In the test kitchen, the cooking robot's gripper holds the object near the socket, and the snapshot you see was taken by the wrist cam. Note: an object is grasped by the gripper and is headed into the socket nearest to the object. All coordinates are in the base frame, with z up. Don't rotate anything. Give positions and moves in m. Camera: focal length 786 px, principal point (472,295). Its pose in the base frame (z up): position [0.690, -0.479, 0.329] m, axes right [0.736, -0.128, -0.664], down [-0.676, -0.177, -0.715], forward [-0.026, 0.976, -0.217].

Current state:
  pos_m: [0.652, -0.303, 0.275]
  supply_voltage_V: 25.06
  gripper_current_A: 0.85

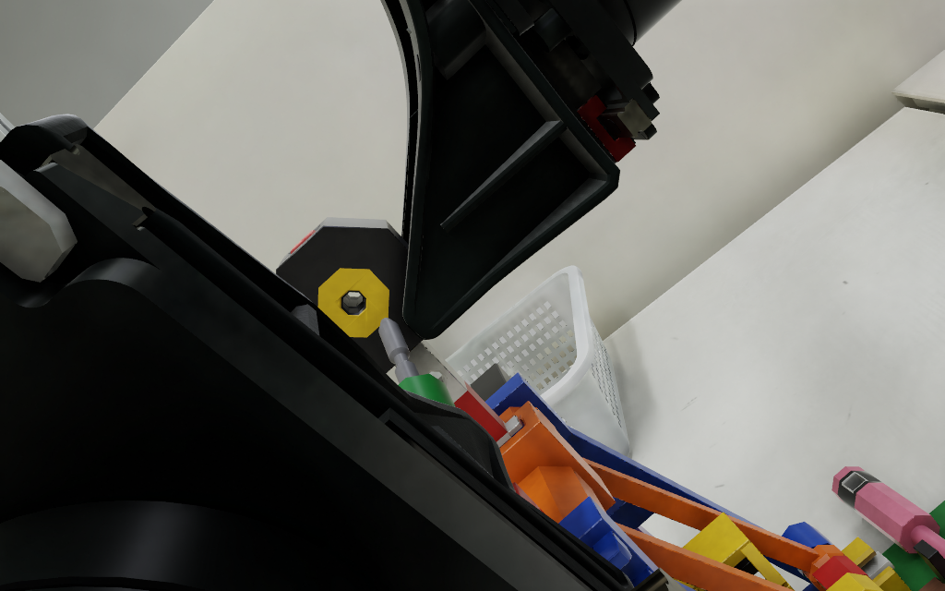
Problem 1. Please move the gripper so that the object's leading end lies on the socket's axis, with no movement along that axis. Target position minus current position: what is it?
[-0.006, 0.000, 0.007]
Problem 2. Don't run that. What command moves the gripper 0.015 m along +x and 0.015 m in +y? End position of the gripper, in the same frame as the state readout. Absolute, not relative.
[0.667, -0.288, 0.275]
